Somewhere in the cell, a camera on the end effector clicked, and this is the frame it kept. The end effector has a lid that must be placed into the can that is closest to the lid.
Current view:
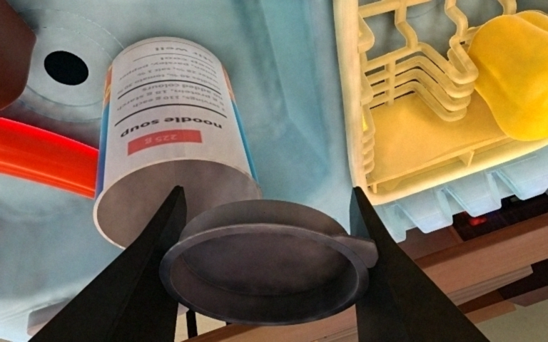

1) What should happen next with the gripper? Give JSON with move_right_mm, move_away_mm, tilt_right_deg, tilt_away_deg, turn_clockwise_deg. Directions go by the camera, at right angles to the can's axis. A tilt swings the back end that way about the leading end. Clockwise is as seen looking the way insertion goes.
{"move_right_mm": -26.2, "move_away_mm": 2.8, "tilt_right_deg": 15, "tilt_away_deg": 4, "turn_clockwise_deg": 0}
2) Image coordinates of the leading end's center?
(265, 254)
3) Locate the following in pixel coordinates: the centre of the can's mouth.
(183, 214)
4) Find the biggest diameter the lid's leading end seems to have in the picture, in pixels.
173
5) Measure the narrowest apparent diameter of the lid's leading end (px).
93
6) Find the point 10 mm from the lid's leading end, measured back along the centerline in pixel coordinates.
(264, 281)
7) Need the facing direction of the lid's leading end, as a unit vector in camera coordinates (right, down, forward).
[0.02, -0.71, 0.70]
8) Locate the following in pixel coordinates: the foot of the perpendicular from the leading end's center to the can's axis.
(190, 275)
